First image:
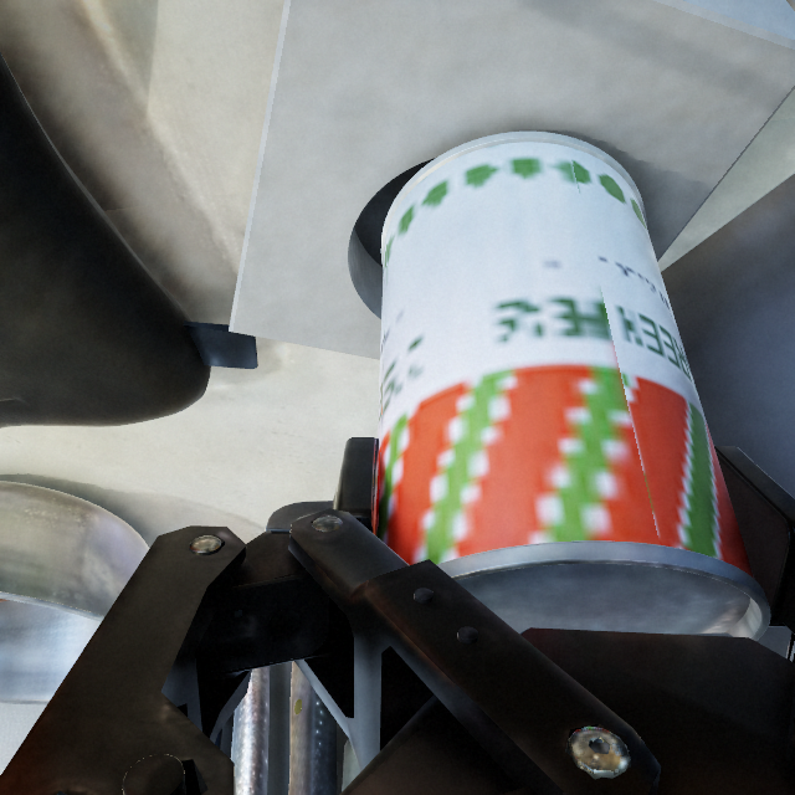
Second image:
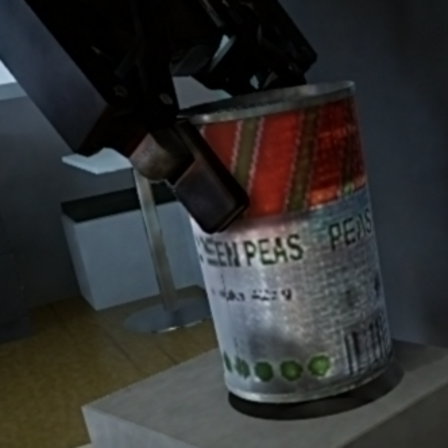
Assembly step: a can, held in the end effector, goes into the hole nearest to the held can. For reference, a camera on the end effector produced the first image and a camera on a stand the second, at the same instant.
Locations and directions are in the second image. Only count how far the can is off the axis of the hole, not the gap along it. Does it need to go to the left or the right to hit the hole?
right
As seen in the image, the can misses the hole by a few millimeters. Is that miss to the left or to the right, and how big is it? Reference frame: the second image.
To the left, 1.4 mm
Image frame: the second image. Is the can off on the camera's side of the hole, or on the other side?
the other side
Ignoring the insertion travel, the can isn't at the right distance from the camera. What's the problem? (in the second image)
It's too far from the camera.
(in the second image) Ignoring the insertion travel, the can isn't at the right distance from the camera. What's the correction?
Bring it closer to the camera.
